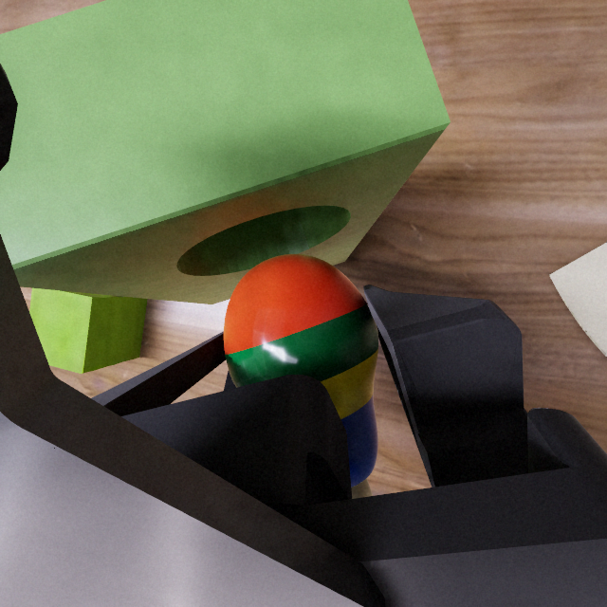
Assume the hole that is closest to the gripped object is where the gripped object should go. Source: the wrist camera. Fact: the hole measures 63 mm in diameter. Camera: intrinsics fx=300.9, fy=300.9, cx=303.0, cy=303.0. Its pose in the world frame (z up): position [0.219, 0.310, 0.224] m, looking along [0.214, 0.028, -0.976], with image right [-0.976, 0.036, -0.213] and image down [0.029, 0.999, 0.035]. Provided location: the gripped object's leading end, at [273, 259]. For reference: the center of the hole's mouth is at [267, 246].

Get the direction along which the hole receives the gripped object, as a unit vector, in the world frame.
[0.28, -0.96, 0.00]

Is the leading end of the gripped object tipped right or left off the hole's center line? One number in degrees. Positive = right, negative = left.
-0.9

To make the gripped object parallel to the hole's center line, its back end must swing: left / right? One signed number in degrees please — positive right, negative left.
-0.9

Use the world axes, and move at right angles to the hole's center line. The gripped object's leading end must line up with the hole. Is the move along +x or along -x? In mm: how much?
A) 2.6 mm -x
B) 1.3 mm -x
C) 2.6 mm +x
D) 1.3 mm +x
A

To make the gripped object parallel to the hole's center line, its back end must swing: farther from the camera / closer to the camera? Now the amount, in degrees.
Closer, 0.7°

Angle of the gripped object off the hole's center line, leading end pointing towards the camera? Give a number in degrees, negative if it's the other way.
0.7

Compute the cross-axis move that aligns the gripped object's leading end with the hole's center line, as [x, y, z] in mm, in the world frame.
[-2.6, -0.8, 12.8]

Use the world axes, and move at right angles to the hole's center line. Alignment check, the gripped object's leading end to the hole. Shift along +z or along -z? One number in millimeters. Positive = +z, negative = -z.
12.8

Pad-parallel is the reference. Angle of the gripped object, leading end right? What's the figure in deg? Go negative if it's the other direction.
-2.3

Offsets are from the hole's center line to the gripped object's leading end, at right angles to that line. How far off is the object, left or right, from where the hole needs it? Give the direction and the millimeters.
0.7 mm right

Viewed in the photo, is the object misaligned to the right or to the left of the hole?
Right

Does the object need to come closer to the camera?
Yes.

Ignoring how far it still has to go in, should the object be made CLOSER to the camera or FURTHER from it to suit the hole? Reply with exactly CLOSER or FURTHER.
CLOSER

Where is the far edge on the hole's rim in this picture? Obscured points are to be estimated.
[272, 262]

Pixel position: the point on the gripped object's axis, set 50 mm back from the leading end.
[313, 376]

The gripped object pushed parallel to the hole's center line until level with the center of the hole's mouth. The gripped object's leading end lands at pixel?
[271, 253]

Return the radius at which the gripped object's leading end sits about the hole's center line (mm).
13.1 mm
